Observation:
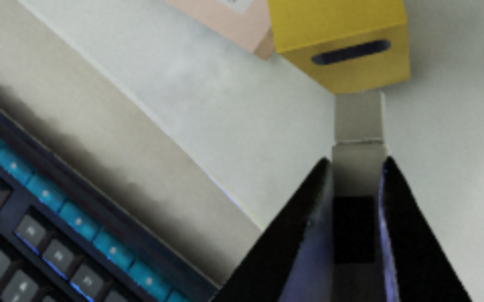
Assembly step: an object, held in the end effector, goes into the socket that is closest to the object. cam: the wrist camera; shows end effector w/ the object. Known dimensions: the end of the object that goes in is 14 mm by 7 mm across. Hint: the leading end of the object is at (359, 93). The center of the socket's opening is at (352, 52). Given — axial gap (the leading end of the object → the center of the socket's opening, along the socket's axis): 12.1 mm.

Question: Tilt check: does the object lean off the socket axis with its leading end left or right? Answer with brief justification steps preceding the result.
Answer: Leading end at (359, 93)
30 mm back along its center line: (361, 222)
If it were straight, that would be at (385, 218)
The difference has a component of 24.5 px left
At about 4.33 px/mm, that's 24.5 / 4.33 = 5.7 mm
Its back end leans asin(5.7 / 30) = 11° that way, so its leading end points right
Final answer: Right
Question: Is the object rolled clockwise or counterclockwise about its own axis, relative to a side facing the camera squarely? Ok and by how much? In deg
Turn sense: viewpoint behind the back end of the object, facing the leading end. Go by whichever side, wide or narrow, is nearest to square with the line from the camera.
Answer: Counterclockwise, 14°
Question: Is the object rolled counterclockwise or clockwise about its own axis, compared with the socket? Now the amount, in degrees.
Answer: Counterclockwise, 7°
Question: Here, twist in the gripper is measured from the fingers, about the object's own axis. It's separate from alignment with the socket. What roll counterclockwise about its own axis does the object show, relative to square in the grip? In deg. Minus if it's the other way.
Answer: +8
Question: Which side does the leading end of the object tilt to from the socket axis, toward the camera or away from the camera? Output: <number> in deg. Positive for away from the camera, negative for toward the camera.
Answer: +2
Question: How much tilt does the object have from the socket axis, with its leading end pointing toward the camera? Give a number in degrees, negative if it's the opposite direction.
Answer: -2
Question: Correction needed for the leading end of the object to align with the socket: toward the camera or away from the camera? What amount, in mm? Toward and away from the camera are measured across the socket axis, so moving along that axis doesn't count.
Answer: Can't tell exactly from this view: probably between 0.0 mm and 10.0 mm away. I'd look again from closer, or from another side.
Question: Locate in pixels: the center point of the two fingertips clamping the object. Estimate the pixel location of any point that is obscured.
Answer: (360, 177)
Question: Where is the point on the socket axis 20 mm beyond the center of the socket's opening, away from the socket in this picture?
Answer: (367, 125)
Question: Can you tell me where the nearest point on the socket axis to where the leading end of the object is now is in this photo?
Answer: (361, 96)
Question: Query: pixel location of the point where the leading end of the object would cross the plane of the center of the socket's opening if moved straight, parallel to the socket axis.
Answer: (350, 48)
